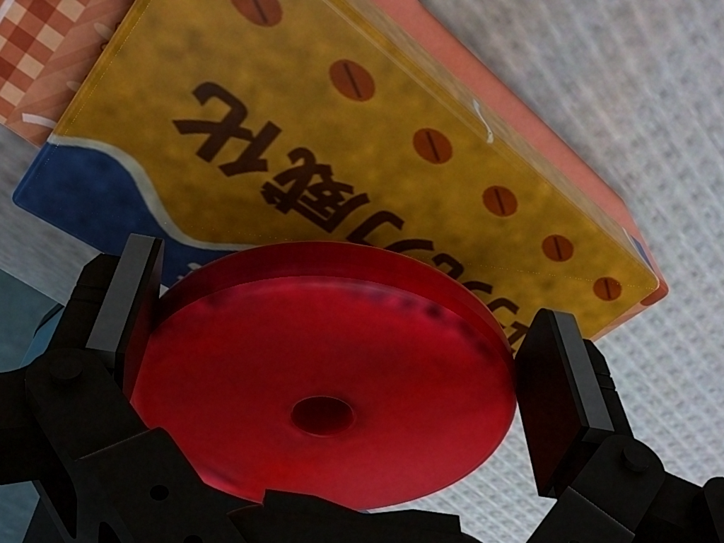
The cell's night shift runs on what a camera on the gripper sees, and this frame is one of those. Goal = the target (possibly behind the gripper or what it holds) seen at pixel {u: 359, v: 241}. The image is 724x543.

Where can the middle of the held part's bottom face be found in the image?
(325, 375)
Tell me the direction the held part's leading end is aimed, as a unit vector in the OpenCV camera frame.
[0.01, -0.68, 0.73]
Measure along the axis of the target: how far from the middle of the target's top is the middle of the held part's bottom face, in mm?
24.6 mm
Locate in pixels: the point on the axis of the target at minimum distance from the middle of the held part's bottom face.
(359, 302)
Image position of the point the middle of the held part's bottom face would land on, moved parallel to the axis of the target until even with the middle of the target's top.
(327, 312)
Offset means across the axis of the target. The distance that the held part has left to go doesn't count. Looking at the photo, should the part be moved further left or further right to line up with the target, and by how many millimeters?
Further right, 8.2 mm
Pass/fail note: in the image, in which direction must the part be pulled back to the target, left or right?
Right
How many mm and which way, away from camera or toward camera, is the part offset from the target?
24.4 mm away from the camera.
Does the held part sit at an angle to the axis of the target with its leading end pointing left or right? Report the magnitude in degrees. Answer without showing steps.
Right, 1 degree
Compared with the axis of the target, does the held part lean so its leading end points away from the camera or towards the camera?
Towards
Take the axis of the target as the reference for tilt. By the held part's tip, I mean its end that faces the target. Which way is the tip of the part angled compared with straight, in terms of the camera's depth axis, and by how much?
Toward the camera, 5°
